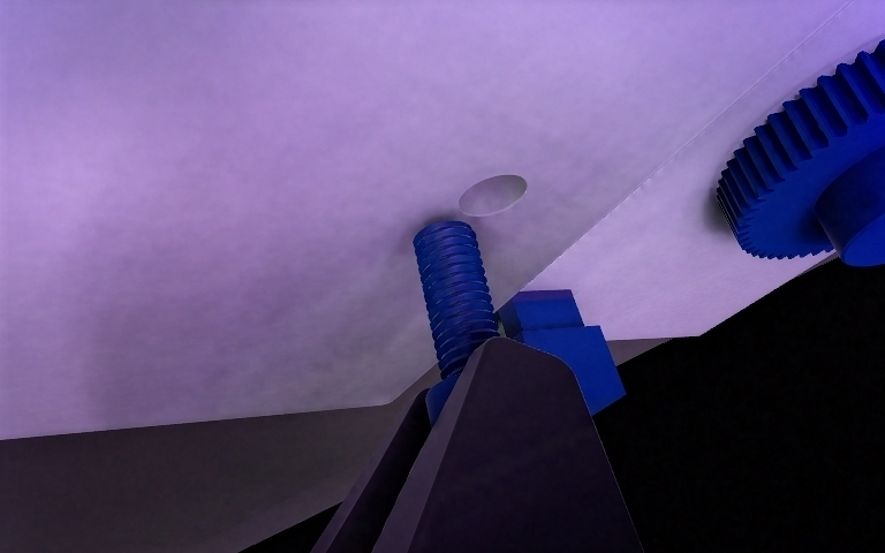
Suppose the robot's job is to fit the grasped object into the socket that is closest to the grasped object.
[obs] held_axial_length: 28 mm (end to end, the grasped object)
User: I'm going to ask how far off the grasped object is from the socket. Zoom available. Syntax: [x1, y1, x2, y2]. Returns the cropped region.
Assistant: [220, 120, 530, 430]
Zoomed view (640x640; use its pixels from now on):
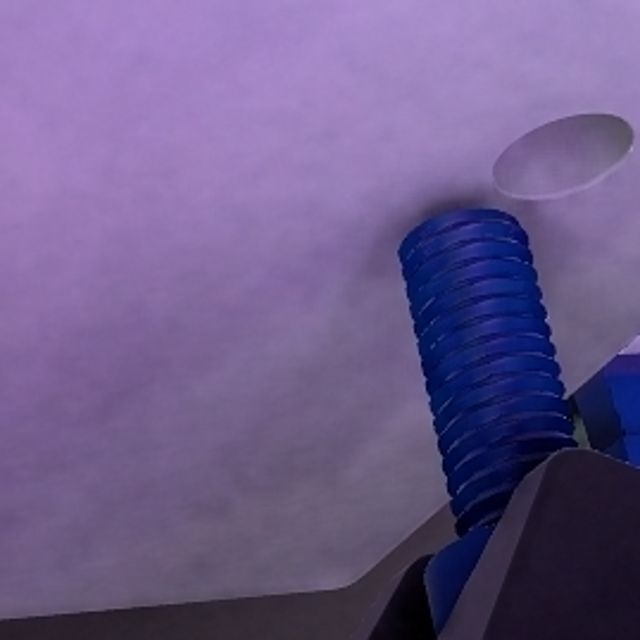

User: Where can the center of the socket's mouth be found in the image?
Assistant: [563, 159]

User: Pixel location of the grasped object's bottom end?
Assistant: [462, 241]

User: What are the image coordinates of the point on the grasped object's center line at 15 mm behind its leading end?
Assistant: [516, 461]

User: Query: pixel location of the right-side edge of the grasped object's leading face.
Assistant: [526, 222]

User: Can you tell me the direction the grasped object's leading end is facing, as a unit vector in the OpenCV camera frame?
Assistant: [-0.21, -0.88, 0.43]

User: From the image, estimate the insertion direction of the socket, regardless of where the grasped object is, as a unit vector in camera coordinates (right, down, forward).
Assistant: [-0.27, -0.87, 0.42]

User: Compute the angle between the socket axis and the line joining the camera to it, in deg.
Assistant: 61.0 deg

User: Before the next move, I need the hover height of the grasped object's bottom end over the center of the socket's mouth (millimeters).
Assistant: 2.6 mm

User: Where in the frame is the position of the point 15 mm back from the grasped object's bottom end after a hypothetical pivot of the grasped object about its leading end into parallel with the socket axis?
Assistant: [531, 458]

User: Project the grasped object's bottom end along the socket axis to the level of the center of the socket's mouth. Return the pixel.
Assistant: [450, 205]

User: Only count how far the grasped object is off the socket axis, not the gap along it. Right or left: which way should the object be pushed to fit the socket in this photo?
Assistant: It should be pushed to the right.

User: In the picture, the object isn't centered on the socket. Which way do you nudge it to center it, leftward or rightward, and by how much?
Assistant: Rightward, 7.6 mm

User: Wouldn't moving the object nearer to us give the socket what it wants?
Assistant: Yes

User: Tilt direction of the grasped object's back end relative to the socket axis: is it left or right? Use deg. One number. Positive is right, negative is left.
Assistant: -3.3

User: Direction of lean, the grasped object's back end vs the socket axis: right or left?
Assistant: left
